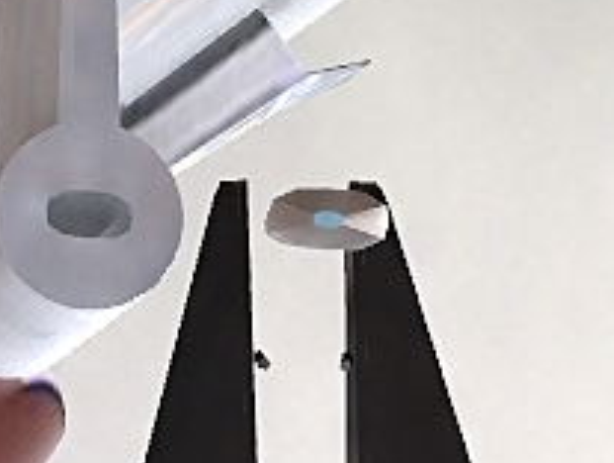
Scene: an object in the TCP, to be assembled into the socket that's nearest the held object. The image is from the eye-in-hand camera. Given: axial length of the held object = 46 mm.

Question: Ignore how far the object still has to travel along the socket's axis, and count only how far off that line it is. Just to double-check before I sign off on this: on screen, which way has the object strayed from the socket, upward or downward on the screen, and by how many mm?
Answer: Downward, 4.7 mm
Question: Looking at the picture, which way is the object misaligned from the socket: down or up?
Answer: Down
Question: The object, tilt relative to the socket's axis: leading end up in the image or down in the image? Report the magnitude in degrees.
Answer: Up, 11°
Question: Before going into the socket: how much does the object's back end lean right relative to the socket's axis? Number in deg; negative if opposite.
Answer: -15
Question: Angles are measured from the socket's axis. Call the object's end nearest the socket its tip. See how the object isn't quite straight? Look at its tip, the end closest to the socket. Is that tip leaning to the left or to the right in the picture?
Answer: Right
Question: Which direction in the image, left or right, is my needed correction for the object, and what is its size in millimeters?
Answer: Left, 7.8 mm
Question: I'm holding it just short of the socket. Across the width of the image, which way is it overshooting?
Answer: To the right.
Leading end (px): (305,225)
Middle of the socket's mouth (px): (89,214)
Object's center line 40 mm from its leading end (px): (322,217)
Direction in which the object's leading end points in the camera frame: [-0.04, 0.05, 1.00]
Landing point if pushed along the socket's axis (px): (206,292)
